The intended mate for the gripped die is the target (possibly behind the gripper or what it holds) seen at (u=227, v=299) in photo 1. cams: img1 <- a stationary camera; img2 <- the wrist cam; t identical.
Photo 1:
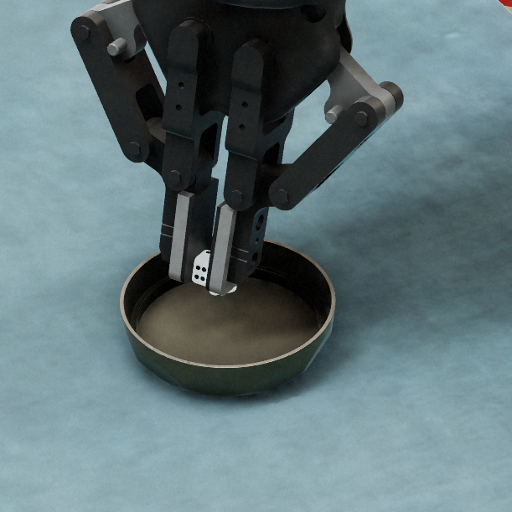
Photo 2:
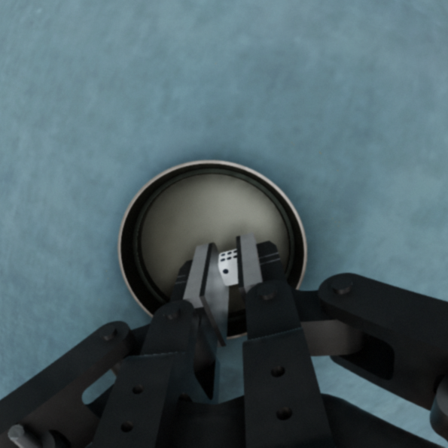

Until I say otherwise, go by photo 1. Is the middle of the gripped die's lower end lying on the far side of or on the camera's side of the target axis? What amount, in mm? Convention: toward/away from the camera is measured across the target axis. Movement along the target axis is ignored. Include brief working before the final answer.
Photo 1: leading end at (207,281), target at (227,299)
Photo 2: leading end at (233,259), target at (209,257)
Let g be the gap along the axis, d the offset away from photo 1's camera, and s the offset to the right in photo 1
s ≈ -7.5 mm
In photo 1 it looks 6.9 mm out along the axis: 0.79 g + 0.62 d = 6.9
In photo 2 it looks 9.5 mm across the axis (right is positive): 0.88 d - 0.48 s = 9.5
Solving: g = 3.5 mm, d = 6.7 mm
Answer: 6.7 mm to the far side
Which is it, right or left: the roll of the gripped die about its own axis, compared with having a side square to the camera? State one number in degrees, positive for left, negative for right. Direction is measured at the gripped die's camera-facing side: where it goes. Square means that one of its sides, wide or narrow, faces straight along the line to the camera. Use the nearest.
21
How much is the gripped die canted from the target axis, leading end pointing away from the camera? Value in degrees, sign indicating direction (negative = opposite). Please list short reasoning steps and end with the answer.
If it were straight, the gripped die would be seen about 52° from end-on
It's seen about 63° from end-on
Its tail end leans 63 - 52 = 11° away from the camera, so its leading end points towards the camera
Answer: -11
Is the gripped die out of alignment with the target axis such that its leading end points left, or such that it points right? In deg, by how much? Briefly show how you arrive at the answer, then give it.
Leading end at (207,281)
10 mm back along its center line: (211,258)
If it were straight, that would be at (207,261)
The difference has a component of 4.0 px right
At about 2.62 px/mm, that's 4.0 / 2.62 = 1.5 mm
Its tail end leans asin(1.5 / 10) = 9° that way, so its leading end points left
Answer: 9° left
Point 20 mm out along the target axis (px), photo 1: (226,257)
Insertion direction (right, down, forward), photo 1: [0.01, 0.77, 0.64]
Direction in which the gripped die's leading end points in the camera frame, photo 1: [-0.14, 0.87, 0.48]
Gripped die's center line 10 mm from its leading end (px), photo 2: (233,273)
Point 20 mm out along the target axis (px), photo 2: (204,273)
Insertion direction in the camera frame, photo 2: [0.04, 0.02, 1.00]
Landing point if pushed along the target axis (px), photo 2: (233,257)
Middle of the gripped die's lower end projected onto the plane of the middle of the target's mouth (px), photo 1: (207,289)
